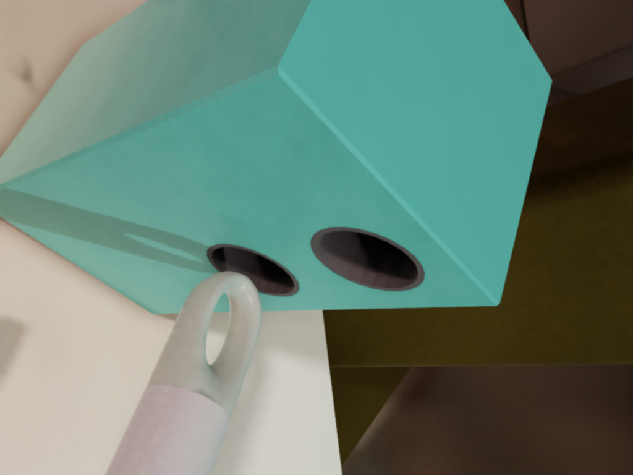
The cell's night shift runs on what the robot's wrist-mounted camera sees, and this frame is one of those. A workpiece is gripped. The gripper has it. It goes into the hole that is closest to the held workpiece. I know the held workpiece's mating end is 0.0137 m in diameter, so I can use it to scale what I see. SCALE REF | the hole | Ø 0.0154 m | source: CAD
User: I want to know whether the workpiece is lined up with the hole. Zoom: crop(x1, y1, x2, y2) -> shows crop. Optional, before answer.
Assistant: crop(50, 105, 420, 475)
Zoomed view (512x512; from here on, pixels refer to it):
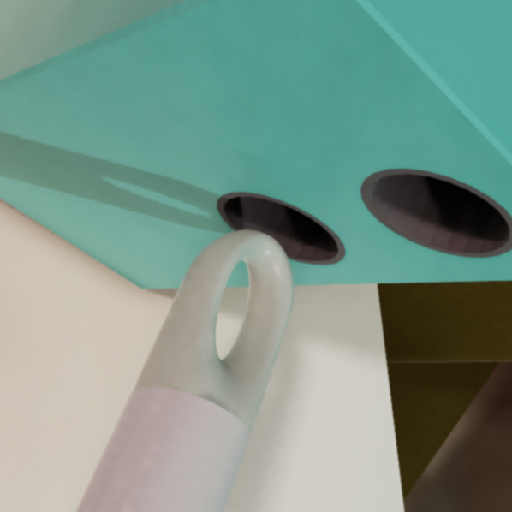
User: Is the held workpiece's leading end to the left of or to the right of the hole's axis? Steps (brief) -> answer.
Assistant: Leading end at [261, 239], hole at [280, 230]
Gap along the axis ≈ 2.0 mm
Pushed straight in, it lands at [267, 225]
Its miss has a component of 14.2 px to the left
Scale that way ≈ 8.0 px/mm
Offset = 14.2 / 8.0 = 1.8 mm
=> Left
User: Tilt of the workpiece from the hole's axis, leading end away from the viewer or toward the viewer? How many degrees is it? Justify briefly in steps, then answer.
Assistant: If it were straight, the workpiece would be seen about 69° from end-on
It's seen about 57° from end-on
Its rear end leans 69 - 57 = 12° toward the viewer, so its leading end points away from the viewer
=> Away, 12°
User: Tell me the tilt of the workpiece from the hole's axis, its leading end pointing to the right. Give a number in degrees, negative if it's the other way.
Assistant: -2
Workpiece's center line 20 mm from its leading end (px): [204, 380]
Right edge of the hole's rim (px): [336, 255]
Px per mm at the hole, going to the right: 8.0
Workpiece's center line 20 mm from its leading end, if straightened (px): [192, 388]
